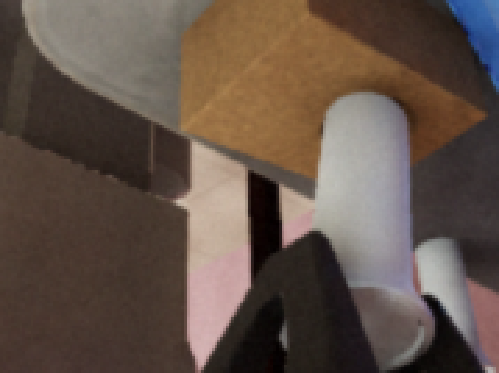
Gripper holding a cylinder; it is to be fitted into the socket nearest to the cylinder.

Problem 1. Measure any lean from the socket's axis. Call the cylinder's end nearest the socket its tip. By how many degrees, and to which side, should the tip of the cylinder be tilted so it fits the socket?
7° to the left
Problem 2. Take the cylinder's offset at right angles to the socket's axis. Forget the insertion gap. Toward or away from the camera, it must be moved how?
Away from the camera
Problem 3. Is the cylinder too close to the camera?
Yes.
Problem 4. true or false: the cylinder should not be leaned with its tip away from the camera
true
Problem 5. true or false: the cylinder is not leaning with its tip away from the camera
false
